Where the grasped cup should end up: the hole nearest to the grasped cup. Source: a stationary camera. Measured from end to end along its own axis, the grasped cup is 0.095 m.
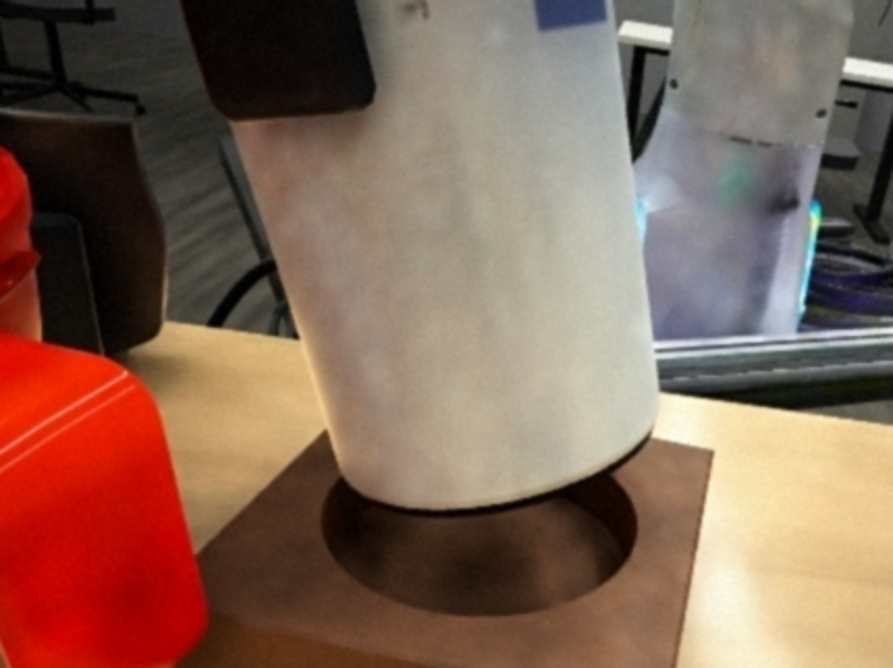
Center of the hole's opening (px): (486, 510)
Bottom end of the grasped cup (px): (506, 439)
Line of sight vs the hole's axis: 56 degrees
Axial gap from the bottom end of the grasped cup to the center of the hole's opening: 17.0 mm
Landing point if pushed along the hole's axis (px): (501, 507)
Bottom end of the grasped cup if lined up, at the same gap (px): (491, 442)
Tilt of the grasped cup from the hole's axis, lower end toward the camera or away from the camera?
Toward
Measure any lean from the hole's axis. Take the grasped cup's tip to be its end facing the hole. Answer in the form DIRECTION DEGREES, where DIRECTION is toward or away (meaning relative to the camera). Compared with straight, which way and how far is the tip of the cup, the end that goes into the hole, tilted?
toward 6
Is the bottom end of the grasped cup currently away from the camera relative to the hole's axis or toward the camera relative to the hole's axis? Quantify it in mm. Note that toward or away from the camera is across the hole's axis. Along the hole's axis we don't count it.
1.7 mm away
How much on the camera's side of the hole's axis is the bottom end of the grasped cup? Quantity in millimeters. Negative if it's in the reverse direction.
-1.7
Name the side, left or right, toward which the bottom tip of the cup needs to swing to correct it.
left
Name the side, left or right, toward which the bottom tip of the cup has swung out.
right
